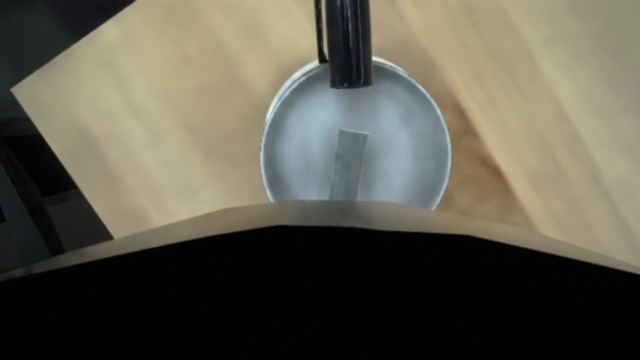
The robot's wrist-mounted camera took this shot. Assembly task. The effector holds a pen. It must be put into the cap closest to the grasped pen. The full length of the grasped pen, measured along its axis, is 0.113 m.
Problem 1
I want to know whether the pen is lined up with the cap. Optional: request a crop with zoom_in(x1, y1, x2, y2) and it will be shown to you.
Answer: zoom_in(280, 60, 450, 230)
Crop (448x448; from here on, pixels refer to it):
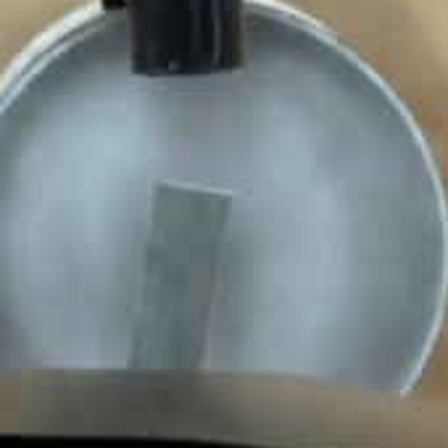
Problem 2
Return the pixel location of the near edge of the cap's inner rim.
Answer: (188, 71)
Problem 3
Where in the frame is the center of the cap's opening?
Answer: (188, 72)
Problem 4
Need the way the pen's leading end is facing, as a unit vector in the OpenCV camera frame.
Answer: [0.15, -0.98, -0.16]
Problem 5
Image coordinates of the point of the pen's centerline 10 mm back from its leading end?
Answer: (180, 274)
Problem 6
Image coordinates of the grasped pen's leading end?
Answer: (194, 187)
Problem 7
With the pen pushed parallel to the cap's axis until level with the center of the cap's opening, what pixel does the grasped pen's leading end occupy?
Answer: (188, 72)
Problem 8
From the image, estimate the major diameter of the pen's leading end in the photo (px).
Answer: 79
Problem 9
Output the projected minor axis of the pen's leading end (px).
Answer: 4
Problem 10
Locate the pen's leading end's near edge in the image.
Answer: (194, 189)
